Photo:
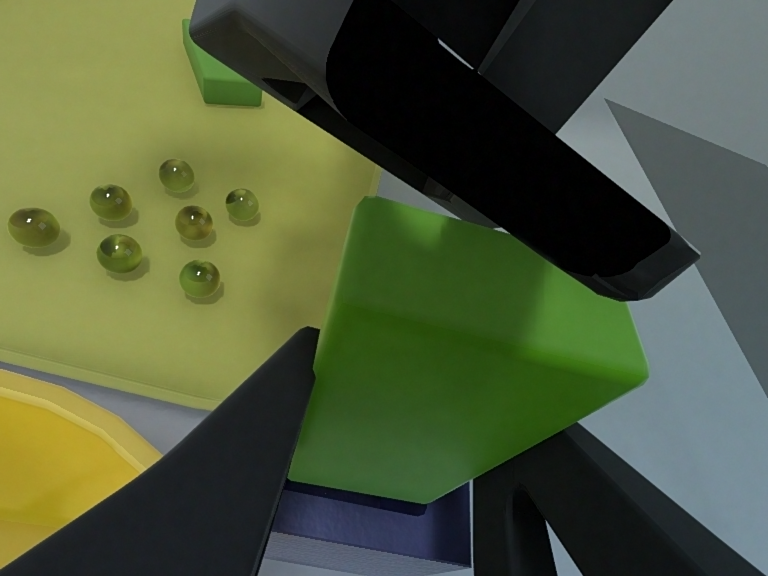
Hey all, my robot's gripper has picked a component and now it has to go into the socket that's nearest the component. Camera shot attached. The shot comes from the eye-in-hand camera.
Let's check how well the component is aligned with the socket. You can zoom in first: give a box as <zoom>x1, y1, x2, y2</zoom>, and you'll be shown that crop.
<zoom>260, 156, 680, 576</zoom>
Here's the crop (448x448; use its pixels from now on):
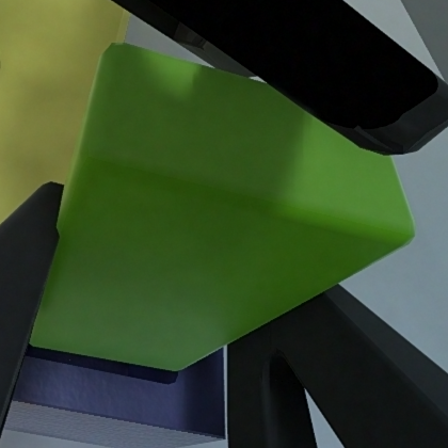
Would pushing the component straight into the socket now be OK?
No. Tilt the component's tail end 3 degrees right, pivoting on its leading end. Then guide it straight in.
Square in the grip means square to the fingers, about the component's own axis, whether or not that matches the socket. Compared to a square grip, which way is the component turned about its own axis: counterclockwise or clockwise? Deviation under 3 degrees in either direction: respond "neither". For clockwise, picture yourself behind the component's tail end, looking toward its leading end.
neither
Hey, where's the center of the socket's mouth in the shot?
[105, 323]
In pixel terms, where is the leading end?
[109, 318]
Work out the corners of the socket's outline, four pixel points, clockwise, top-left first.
[37, 263], [181, 298], [177, 386], [13, 353]
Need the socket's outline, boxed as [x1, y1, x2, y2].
[13, 263, 181, 386]
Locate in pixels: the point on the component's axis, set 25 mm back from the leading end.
[147, 269]
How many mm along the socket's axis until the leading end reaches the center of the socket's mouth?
3.4 mm
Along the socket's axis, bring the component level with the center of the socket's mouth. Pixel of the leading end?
[104, 323]
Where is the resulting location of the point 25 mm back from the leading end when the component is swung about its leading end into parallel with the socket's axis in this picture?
[156, 269]
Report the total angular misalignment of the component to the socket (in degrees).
3
